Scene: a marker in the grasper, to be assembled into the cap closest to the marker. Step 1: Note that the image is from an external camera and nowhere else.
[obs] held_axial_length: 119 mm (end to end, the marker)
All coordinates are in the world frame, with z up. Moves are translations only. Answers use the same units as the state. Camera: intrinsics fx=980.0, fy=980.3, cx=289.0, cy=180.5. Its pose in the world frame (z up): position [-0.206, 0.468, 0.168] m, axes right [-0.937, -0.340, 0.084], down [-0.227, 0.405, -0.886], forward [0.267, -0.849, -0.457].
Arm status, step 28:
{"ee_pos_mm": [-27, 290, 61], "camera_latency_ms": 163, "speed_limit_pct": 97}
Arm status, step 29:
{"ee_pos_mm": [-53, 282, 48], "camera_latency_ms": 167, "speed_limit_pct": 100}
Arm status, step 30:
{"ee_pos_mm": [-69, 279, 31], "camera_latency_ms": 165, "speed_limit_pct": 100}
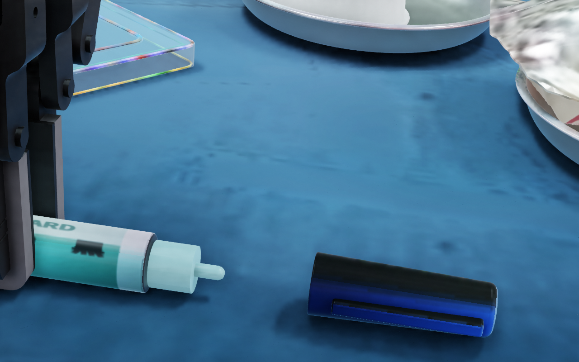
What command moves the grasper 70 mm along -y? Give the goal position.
[-69, 209, 31]

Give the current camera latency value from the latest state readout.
165 ms

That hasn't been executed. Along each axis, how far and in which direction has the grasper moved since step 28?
[-42, -11, -30]
